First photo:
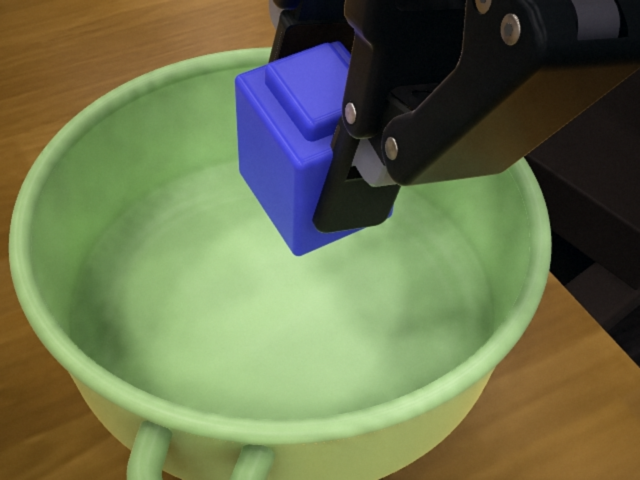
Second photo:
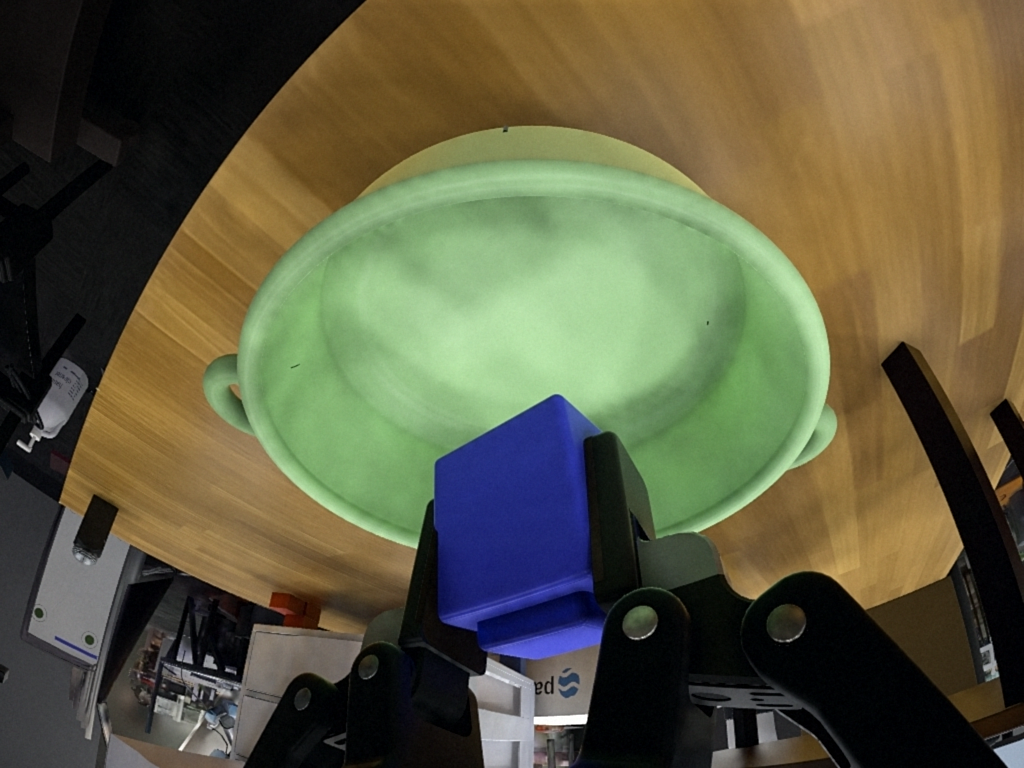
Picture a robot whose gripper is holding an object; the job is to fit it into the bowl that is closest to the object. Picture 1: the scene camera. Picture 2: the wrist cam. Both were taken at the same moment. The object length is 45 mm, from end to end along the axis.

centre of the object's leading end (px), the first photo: (314, 194)
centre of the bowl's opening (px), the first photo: (282, 202)
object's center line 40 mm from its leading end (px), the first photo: (319, 96)
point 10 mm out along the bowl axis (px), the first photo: (282, 178)
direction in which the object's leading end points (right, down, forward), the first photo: [-0.04, 0.59, 0.81]
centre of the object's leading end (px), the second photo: (532, 455)
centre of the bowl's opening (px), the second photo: (533, 461)
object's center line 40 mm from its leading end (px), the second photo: (554, 619)
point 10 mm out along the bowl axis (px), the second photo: (533, 495)
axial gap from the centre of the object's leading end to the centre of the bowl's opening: 4.4 mm
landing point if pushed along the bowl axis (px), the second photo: (532, 440)
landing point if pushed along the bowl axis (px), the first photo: (314, 205)
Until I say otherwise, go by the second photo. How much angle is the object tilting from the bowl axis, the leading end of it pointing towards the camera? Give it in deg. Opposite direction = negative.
-1.4
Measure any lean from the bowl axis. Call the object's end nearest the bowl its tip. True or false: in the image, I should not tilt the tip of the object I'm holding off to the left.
True
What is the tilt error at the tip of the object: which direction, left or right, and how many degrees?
Left, 6.5°
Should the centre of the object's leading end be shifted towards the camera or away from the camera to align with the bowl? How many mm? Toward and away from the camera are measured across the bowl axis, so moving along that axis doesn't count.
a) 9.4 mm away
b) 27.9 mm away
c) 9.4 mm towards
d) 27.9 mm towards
a
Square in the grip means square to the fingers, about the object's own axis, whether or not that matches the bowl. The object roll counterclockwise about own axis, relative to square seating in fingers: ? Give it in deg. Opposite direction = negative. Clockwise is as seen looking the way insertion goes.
7.3
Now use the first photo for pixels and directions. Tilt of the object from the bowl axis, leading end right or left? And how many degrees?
left, 0.6 degrees
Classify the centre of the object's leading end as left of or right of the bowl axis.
right
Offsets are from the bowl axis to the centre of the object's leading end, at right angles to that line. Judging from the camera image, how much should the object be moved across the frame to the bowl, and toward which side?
9.4 mm toward the left
